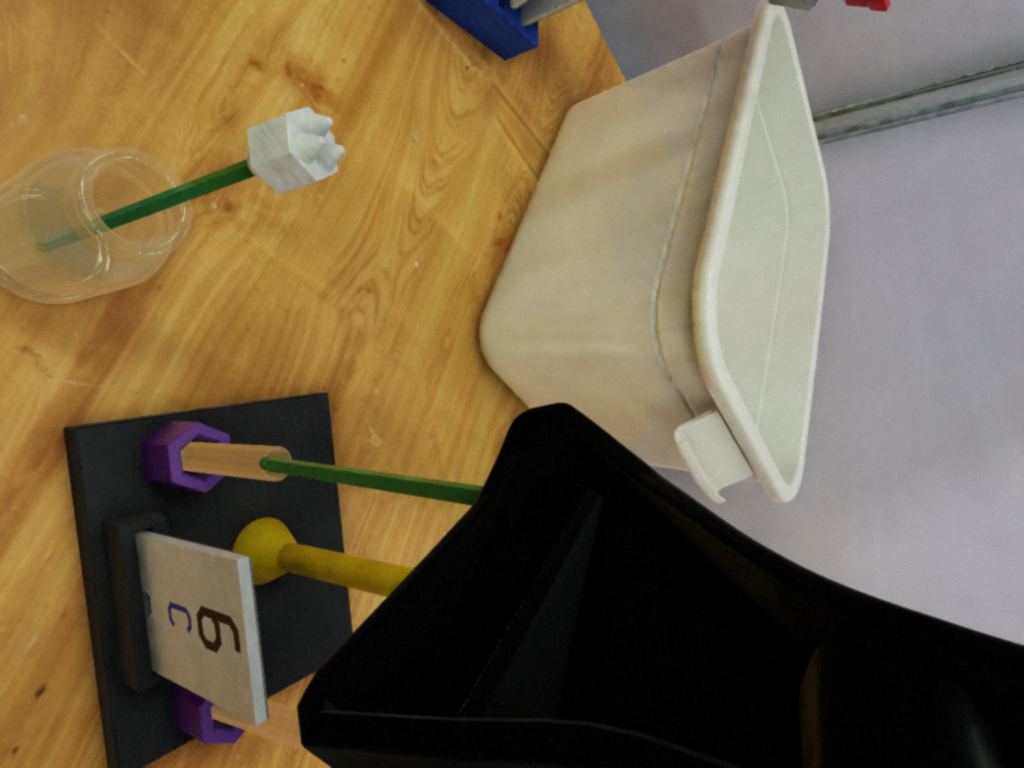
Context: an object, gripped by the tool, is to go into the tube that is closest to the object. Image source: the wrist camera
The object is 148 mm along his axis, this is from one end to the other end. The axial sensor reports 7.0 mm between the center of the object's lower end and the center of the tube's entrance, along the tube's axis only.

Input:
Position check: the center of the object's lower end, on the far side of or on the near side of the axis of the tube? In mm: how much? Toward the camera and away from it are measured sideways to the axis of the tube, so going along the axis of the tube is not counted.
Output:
10.0 mm to the near side

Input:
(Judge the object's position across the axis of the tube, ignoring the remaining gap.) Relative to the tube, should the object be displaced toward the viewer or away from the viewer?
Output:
Away from the viewer

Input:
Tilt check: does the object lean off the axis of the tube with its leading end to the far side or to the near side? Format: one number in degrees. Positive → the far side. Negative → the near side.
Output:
3

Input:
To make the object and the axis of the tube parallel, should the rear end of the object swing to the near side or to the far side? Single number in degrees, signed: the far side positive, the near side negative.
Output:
3

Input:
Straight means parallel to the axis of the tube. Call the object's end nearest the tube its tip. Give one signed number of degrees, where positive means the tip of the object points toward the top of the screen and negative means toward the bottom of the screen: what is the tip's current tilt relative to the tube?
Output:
2

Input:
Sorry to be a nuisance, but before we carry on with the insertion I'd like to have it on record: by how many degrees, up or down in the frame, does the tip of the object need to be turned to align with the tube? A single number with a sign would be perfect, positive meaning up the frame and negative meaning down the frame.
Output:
-2°

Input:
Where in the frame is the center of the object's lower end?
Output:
(263, 462)

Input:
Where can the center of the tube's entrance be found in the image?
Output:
(277, 463)

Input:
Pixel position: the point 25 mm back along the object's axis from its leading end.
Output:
(303, 469)

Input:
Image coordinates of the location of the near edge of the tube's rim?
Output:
(263, 462)

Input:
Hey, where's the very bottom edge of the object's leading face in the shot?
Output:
(262, 469)

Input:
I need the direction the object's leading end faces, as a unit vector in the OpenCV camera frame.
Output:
[-0.76, 0.00, 0.65]

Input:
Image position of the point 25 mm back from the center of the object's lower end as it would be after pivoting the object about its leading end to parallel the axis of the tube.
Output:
(307, 466)

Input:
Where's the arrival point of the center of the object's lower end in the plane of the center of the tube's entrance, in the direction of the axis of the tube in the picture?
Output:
(251, 461)

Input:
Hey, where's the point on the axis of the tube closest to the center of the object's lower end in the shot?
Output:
(288, 464)
